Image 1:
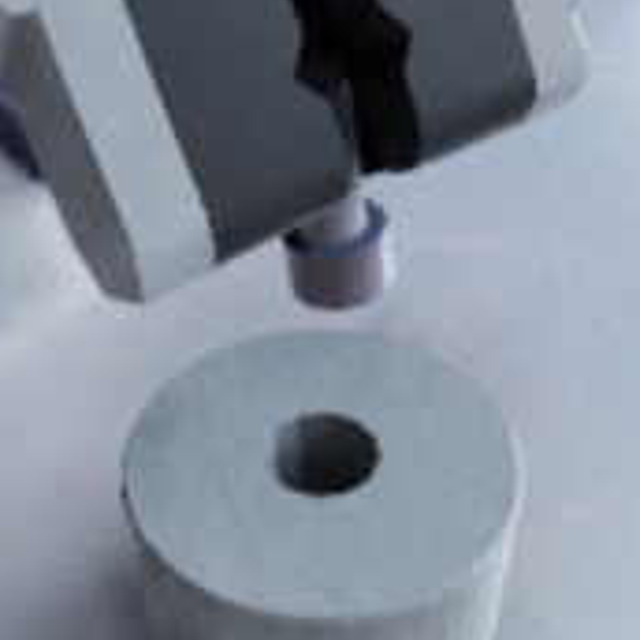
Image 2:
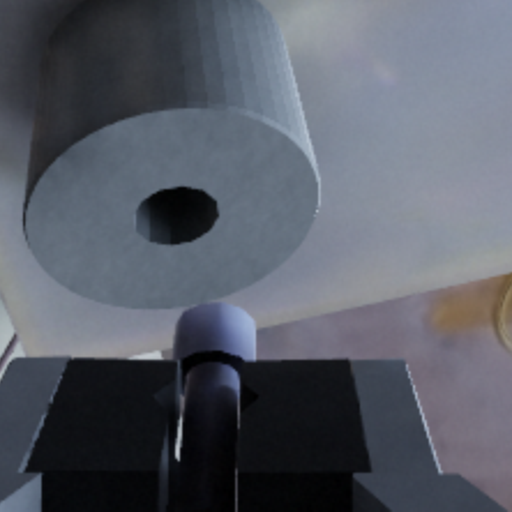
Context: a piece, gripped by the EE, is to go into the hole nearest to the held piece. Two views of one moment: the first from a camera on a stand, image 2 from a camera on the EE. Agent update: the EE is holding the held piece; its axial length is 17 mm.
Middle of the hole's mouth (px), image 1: x=322, y=453
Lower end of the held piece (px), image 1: x=341, y=277
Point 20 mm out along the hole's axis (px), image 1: x=325, y=251
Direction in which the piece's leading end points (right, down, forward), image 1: [0.02, 0.67, 0.74]
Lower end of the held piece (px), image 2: x=215, y=329
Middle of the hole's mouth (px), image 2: x=176, y=216
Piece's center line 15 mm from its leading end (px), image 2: x=205, y=500
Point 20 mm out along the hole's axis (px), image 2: x=188, y=395
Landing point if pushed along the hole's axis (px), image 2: x=202, y=200
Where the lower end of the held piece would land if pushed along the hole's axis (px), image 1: x=337, y=424
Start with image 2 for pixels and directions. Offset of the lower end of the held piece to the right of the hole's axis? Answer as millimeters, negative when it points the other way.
3
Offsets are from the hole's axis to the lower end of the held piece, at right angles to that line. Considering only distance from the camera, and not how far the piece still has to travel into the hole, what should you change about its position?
Move it farther from the camera
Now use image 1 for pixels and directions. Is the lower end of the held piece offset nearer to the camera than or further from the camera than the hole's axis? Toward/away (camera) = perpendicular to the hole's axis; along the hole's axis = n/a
Further
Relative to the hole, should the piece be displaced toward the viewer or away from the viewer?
Toward the viewer
